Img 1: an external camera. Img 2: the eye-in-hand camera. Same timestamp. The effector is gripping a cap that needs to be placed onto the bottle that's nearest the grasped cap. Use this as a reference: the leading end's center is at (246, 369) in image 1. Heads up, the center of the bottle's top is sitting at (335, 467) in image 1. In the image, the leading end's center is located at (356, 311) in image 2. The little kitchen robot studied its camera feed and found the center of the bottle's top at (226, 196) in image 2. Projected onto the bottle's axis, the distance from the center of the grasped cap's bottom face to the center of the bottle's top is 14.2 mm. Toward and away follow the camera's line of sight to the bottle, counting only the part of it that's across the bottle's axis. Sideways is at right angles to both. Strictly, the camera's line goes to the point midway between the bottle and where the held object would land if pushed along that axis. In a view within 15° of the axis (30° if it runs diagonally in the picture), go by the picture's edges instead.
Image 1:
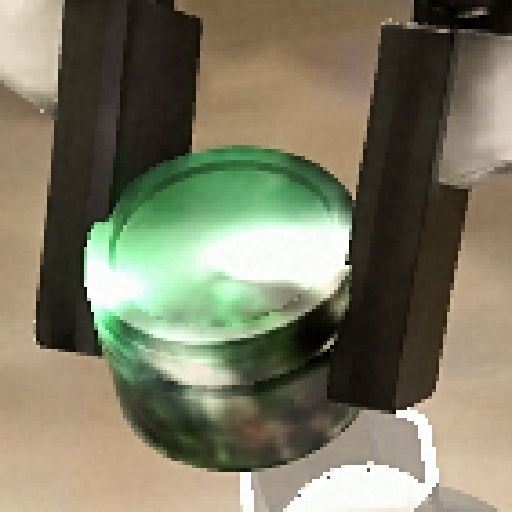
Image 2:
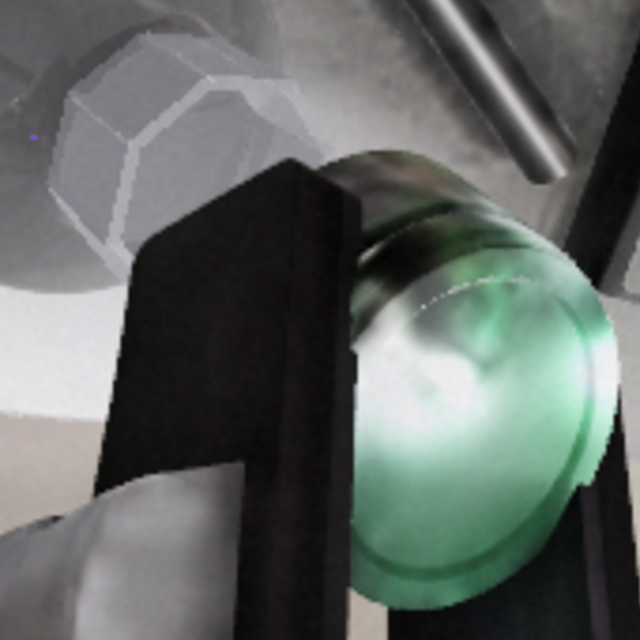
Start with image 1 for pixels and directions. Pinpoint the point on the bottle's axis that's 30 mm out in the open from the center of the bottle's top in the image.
(292, 296)
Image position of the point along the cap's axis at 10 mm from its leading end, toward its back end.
(235, 307)
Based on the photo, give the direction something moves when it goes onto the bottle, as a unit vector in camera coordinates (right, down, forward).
[0.22, 0.50, 0.84]
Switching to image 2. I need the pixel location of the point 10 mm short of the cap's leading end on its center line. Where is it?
(409, 365)
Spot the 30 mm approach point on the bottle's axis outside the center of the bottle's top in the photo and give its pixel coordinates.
(398, 333)
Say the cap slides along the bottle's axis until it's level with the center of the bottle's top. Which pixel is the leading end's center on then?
(281, 250)
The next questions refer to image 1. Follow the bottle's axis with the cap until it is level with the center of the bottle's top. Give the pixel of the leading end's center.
(269, 443)
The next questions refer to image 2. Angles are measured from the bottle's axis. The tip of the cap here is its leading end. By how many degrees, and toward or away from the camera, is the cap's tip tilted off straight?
4 degrees, away from the camera.
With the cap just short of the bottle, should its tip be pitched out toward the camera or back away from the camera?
Out toward the camera
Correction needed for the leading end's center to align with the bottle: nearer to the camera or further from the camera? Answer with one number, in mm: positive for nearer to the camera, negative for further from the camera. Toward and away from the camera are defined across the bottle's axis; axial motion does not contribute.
9
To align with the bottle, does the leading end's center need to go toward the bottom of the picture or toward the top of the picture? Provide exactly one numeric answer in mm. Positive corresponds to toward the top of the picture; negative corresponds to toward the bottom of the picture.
1
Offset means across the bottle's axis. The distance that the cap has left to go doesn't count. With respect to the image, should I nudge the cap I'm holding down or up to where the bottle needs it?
up
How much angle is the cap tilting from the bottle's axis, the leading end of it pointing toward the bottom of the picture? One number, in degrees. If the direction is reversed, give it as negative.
-4
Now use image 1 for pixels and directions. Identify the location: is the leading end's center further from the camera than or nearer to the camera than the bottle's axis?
Further
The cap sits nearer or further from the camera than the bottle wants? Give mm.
Further, 6 mm.
